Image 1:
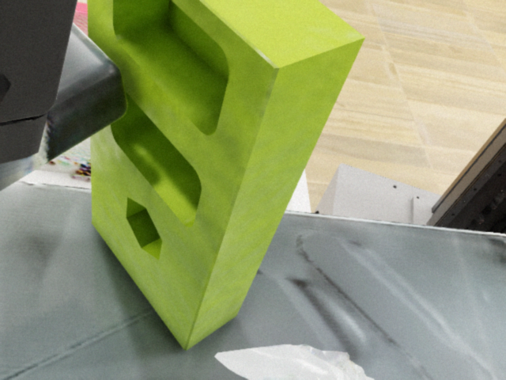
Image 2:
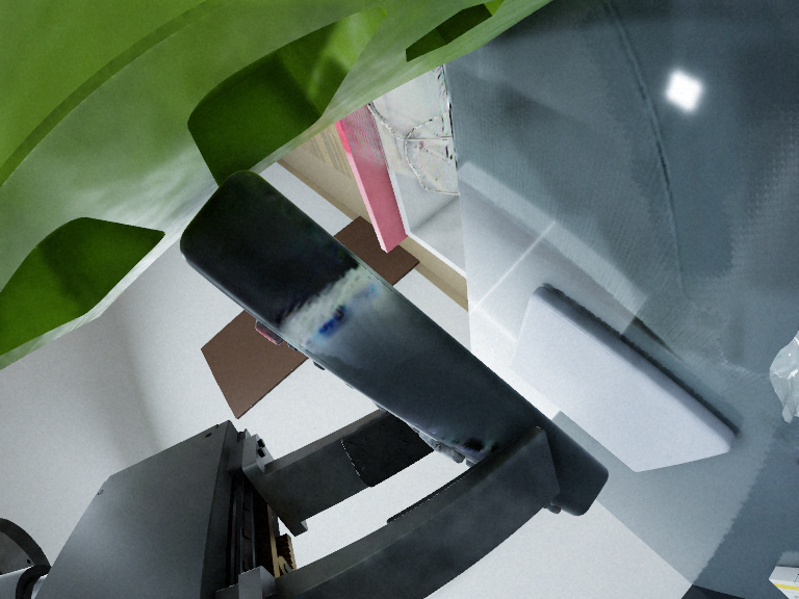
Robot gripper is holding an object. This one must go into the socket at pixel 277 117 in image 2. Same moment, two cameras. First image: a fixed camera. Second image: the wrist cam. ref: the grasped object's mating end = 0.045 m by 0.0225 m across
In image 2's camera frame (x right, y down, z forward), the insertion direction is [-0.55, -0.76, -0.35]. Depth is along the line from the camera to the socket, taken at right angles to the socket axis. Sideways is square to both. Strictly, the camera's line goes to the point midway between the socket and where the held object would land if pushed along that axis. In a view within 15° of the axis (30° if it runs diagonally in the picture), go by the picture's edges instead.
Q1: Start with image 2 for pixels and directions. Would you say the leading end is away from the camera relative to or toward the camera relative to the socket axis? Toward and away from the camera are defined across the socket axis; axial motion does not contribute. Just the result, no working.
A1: away
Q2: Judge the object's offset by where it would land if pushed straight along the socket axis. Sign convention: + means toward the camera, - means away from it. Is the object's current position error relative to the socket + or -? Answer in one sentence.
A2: The error is -.
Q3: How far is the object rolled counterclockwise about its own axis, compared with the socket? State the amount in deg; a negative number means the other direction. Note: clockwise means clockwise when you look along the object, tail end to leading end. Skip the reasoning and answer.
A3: -2
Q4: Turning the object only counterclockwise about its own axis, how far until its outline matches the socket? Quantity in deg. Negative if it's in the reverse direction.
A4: 2
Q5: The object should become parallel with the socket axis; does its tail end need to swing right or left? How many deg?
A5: left, 13 degrees
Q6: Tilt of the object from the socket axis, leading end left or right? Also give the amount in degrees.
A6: left, 13 degrees
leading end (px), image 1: (88, 50)
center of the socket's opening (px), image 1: (151, 155)
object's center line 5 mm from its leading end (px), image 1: (74, 57)
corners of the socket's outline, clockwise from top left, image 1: (111, 75), (204, 179), (191, 233), (110, 135)
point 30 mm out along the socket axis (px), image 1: (63, 191)
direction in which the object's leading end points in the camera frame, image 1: [0.73, -0.56, 0.40]
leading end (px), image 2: (216, 217)
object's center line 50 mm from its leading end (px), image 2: (369, 339)
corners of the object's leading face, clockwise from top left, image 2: (236, 161), (245, 203), (205, 254), (170, 242)
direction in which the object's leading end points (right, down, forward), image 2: [-0.73, -0.60, -0.33]
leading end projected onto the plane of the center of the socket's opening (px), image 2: (209, 208)
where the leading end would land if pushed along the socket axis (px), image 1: (97, 48)
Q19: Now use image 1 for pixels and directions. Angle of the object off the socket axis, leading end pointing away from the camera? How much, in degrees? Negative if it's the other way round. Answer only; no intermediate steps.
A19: -7
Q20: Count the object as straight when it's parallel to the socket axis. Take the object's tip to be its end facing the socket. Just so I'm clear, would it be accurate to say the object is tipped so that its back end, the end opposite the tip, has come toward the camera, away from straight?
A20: No
